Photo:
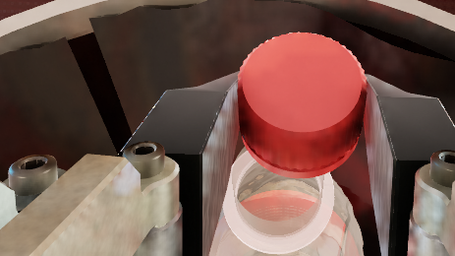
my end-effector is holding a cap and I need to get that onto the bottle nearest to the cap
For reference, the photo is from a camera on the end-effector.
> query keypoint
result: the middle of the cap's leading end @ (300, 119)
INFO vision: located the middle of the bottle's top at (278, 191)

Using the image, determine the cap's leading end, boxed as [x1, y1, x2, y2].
[239, 70, 361, 178]

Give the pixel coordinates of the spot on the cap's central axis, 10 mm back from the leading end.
(301, 96)

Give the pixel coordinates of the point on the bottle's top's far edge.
(279, 139)

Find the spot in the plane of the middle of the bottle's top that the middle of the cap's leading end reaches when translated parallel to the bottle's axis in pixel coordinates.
(298, 178)

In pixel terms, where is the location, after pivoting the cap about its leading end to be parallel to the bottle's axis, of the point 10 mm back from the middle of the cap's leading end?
(301, 96)

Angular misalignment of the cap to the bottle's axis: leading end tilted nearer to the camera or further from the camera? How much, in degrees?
Further, 0.3 degrees

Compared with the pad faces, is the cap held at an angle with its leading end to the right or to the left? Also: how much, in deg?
Left, 0.5 degrees

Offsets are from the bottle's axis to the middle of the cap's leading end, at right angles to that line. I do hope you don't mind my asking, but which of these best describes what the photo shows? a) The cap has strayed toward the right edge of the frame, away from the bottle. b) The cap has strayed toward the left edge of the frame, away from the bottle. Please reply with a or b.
a

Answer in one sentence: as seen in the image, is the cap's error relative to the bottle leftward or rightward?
Its error is rightward.

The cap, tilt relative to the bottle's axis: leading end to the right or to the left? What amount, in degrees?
Left, 0.3 degrees

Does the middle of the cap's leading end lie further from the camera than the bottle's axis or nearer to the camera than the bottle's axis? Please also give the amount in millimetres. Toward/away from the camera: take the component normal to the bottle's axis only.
Further, 3.7 mm

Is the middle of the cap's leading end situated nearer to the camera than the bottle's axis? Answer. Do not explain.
No
